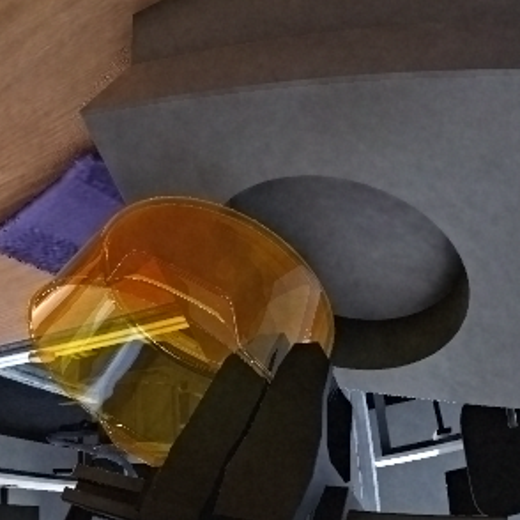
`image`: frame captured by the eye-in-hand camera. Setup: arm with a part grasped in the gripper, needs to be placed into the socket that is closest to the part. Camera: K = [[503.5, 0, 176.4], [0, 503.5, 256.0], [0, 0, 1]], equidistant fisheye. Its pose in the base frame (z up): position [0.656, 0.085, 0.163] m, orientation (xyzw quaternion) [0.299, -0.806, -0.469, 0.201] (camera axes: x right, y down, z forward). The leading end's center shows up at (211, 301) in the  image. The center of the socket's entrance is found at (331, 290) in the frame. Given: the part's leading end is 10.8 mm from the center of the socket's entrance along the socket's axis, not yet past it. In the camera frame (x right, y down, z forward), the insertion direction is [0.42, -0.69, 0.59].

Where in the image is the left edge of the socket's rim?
(205, 237)
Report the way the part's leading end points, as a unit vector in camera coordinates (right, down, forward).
[0.45, -0.62, 0.64]
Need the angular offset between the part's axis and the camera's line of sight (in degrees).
52 degrees
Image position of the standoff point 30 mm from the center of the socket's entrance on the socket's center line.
(303, 372)
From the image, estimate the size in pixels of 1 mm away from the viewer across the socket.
2.2
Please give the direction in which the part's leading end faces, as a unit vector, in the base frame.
[-0.54, -0.13, -0.83]
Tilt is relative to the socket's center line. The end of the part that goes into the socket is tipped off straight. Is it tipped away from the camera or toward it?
away
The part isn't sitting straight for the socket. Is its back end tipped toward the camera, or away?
Toward
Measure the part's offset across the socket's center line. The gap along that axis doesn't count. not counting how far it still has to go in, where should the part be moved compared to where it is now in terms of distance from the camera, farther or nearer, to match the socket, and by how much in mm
nearer, 15 mm
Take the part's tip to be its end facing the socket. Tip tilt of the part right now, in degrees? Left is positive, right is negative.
-2°
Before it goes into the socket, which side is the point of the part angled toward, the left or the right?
It's angled toward the right.
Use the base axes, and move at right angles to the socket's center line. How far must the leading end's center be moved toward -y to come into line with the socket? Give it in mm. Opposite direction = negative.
31
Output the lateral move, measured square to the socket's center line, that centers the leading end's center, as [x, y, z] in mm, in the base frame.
[-12.9, -30.9, 13.0]
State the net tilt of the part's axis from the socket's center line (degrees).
5 degrees
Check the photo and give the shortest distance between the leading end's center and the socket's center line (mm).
36 mm
